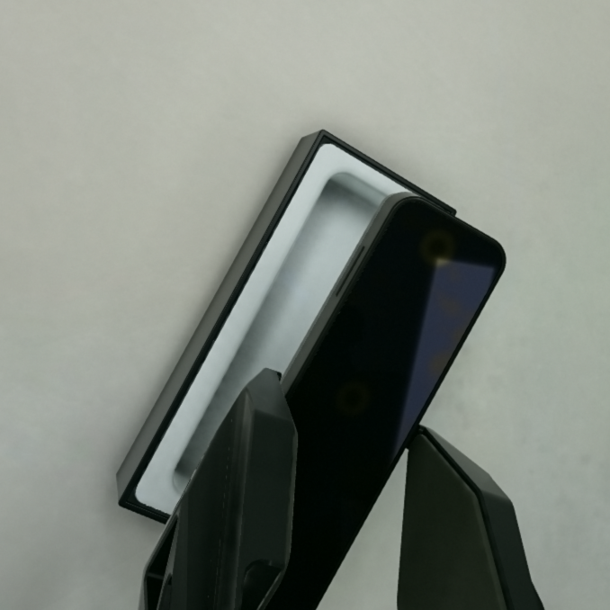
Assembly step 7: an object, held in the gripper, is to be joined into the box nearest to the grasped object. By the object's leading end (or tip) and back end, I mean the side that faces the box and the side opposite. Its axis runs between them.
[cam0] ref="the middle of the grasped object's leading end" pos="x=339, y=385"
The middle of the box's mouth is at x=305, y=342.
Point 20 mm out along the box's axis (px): x=327, y=356
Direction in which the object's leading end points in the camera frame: [-0.21, -0.06, 0.98]
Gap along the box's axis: 33.9 mm
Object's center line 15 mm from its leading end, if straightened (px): x=362, y=401
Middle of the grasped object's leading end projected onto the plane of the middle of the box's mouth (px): x=298, y=357

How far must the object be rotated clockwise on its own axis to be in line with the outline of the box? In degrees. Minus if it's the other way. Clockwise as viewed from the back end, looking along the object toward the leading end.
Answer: 1

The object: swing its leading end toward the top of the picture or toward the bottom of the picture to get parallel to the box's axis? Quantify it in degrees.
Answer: Down, 9 degrees

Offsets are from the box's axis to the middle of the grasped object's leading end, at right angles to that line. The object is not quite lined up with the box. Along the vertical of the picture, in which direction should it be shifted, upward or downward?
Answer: Upward

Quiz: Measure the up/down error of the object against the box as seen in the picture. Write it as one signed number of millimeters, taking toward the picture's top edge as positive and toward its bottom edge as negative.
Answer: -3.7 mm
